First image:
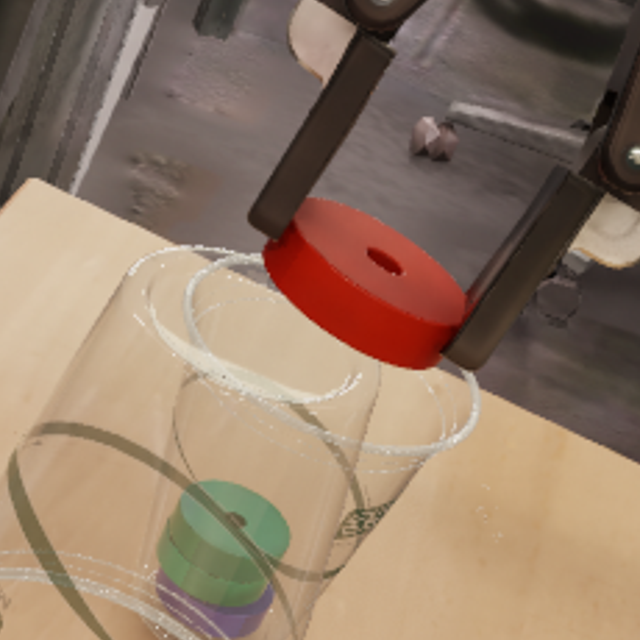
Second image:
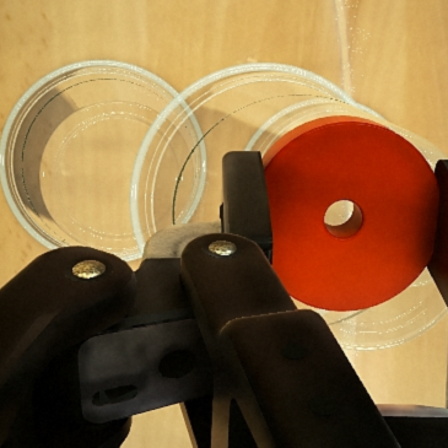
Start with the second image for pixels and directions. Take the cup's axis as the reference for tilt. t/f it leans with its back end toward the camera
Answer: true
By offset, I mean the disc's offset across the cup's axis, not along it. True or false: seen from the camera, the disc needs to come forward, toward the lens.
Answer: False
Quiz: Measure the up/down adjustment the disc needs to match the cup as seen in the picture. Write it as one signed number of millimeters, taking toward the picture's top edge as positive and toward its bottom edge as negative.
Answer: -4.1 mm
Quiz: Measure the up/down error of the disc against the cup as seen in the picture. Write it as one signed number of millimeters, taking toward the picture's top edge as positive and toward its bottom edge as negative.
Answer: +4.1 mm
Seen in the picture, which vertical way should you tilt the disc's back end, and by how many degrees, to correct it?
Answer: Up, 10°
